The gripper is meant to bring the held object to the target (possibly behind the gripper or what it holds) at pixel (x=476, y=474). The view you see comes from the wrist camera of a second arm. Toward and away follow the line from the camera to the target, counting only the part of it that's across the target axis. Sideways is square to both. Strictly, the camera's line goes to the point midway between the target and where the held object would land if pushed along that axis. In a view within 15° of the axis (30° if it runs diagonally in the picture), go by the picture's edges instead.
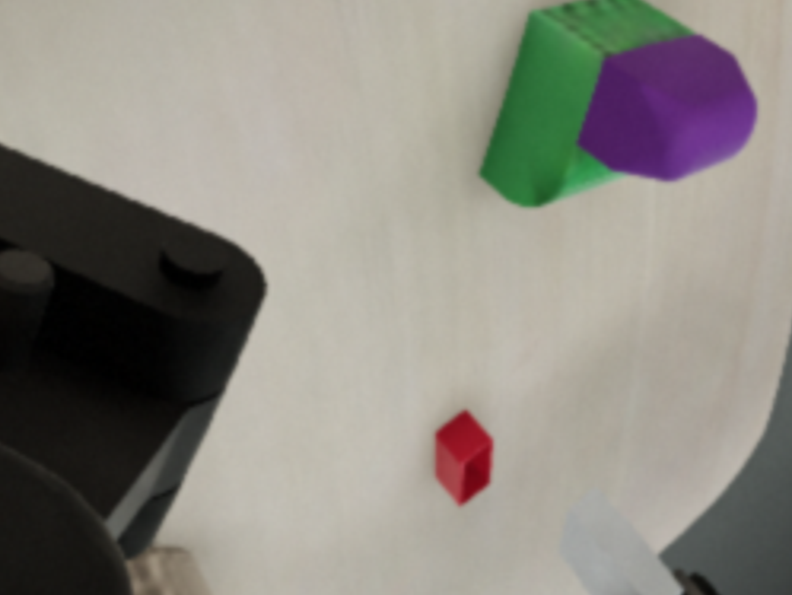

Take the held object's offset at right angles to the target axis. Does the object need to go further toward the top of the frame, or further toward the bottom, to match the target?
Further toward the bottom
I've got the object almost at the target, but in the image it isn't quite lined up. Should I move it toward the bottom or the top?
bottom
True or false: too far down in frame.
False
